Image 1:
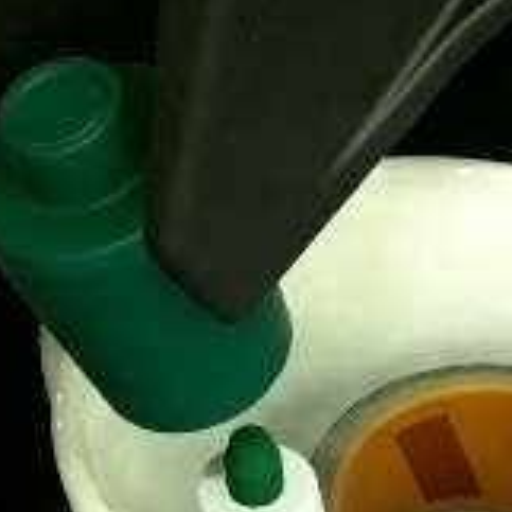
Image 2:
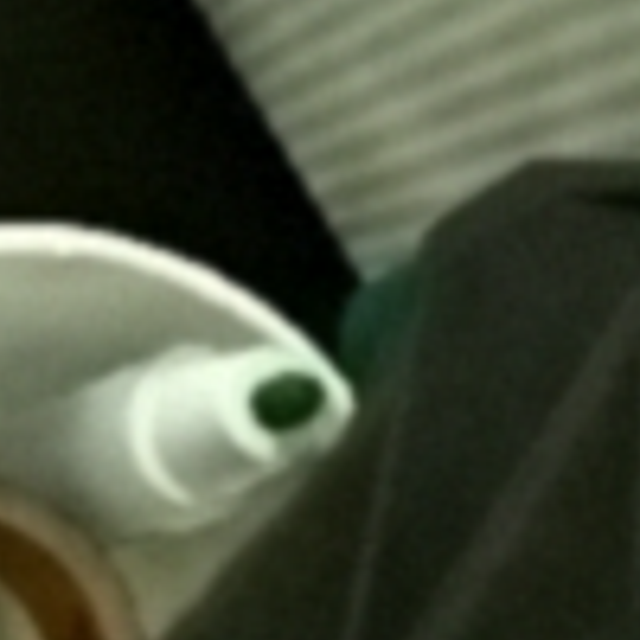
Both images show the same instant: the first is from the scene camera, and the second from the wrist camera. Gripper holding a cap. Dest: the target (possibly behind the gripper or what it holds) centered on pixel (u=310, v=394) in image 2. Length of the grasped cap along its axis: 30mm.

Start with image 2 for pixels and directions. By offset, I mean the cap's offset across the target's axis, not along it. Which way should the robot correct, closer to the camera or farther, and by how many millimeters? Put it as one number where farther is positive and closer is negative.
-4 mm
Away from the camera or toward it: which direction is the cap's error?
Away from the camera.
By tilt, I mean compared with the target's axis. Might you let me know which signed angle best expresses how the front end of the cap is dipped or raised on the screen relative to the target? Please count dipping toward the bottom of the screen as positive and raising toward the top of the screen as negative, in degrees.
+9.6°
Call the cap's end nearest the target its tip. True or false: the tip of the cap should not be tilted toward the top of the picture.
False
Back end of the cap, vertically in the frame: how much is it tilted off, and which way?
9.6°, up
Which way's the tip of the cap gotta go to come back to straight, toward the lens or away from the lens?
Away
